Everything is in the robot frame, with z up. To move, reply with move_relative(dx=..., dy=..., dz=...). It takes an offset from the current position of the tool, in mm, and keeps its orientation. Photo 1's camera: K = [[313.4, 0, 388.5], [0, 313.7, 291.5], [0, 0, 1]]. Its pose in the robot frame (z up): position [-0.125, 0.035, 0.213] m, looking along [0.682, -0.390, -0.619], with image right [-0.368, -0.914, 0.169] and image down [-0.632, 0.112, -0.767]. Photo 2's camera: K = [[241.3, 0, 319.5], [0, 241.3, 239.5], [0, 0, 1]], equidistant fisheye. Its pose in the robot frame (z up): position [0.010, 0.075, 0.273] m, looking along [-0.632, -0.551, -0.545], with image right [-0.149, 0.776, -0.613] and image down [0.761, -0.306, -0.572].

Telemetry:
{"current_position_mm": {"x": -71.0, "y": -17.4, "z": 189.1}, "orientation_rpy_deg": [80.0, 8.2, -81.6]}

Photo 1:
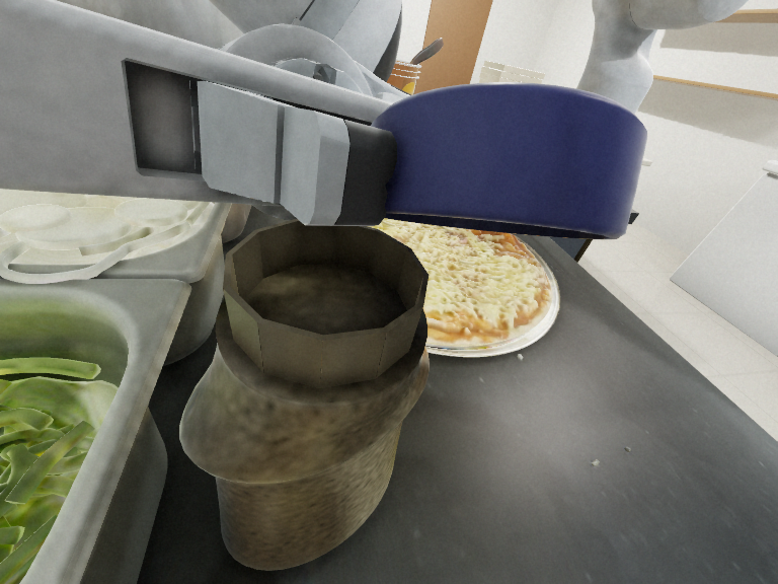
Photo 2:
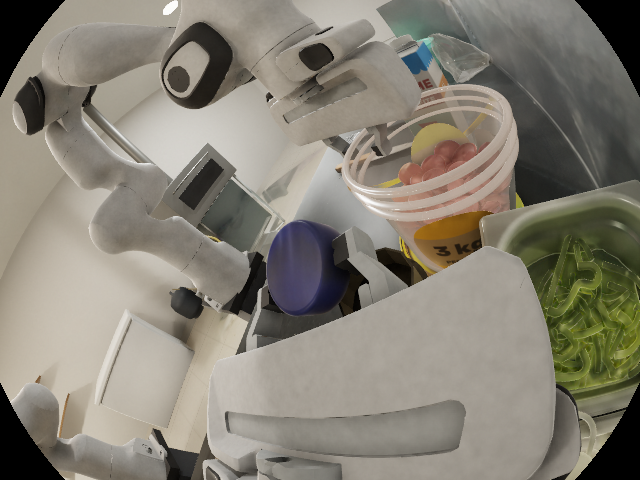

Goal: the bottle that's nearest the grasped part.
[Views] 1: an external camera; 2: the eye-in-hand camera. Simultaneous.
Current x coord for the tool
-71.0 mm
